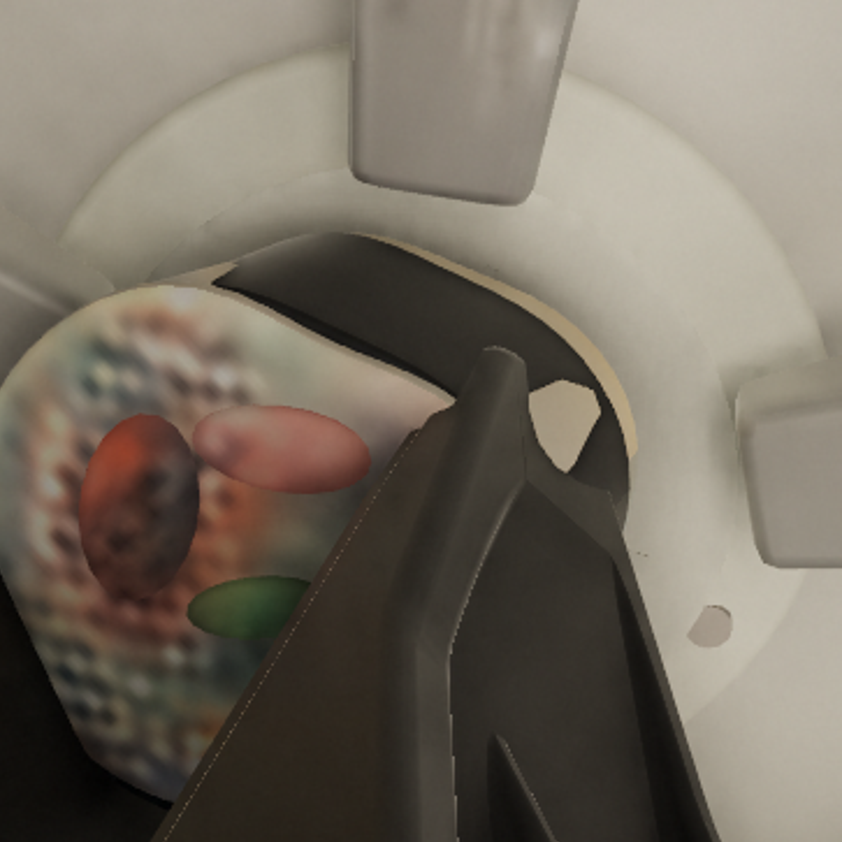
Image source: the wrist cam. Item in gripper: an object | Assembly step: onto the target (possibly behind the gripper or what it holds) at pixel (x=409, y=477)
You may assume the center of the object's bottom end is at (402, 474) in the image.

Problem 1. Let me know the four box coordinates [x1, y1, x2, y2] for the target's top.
[92, 166, 737, 756]

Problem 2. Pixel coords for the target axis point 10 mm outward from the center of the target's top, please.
(388, 546)

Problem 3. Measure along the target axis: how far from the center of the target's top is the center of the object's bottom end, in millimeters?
4.0 mm

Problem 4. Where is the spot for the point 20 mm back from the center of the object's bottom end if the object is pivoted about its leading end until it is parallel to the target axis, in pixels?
(355, 627)

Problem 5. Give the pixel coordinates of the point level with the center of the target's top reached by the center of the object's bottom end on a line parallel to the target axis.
(410, 448)

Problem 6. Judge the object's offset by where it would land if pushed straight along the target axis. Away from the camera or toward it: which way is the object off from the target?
toward

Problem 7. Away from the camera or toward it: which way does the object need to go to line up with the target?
away

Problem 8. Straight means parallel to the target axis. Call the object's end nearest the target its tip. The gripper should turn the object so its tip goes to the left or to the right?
So the tip goes to the left.

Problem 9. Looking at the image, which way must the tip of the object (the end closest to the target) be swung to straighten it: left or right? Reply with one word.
left
